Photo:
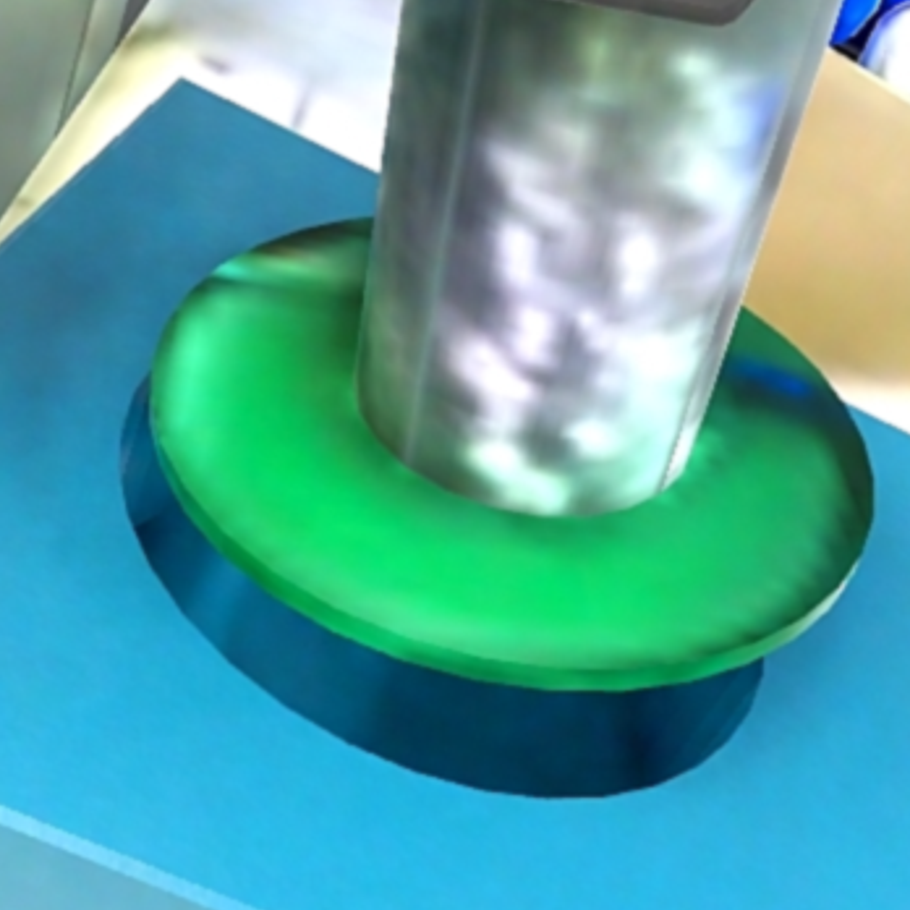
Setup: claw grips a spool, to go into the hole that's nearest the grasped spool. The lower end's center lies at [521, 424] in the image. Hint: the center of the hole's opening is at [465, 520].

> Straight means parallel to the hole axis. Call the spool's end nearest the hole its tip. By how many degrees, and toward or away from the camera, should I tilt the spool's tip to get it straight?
4 degrees, toward the camera.
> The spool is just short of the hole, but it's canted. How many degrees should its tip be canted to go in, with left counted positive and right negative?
+12°
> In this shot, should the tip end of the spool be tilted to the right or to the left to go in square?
It should be tilted to the left.
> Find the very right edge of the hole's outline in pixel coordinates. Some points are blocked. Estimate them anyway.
[762, 674]
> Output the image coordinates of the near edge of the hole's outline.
[349, 744]
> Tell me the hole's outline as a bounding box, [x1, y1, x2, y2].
[118, 306, 762, 798]
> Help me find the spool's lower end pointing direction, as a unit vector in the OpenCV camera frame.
[-0.20, 0.72, 0.66]
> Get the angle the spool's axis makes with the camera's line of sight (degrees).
54 deg
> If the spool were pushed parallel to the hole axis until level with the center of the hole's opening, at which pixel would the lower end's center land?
[469, 524]
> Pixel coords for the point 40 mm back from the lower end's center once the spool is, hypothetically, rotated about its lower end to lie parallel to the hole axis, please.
[684, 110]
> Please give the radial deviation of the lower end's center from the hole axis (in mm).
0.7 mm
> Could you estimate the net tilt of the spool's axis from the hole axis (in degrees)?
12 deg
